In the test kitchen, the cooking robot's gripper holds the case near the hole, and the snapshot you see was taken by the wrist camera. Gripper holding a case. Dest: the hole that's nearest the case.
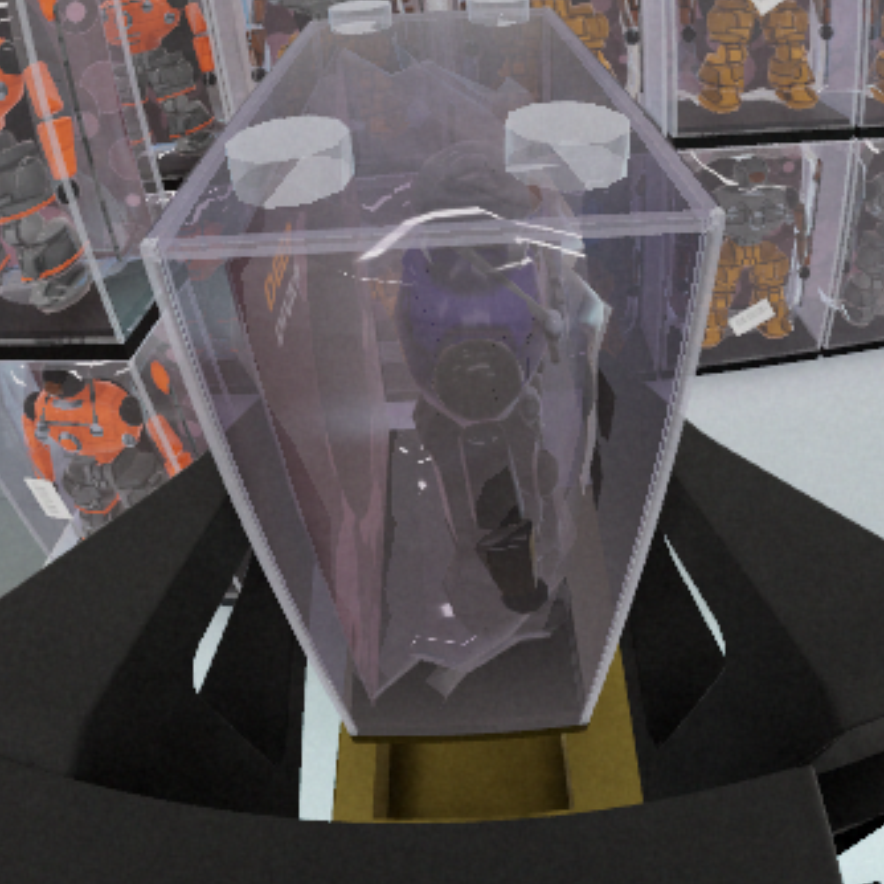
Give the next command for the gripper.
Tilt the case's upper end 3 degrees left and 5 degrees farther from the camera, pivoting on its lower end. Shift the case 3.1 mm left and 7.3 mm closer to the camera. Then slide it straight in.
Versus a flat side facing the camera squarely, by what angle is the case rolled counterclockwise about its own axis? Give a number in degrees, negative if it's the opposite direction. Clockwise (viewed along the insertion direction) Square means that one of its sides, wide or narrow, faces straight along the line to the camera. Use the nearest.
-1
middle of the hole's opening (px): (467, 671)
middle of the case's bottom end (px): (462, 573)
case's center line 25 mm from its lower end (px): (457, 511)
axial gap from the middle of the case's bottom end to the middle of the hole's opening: 37.1 mm
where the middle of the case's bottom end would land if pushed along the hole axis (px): (475, 647)
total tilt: 5 degrees
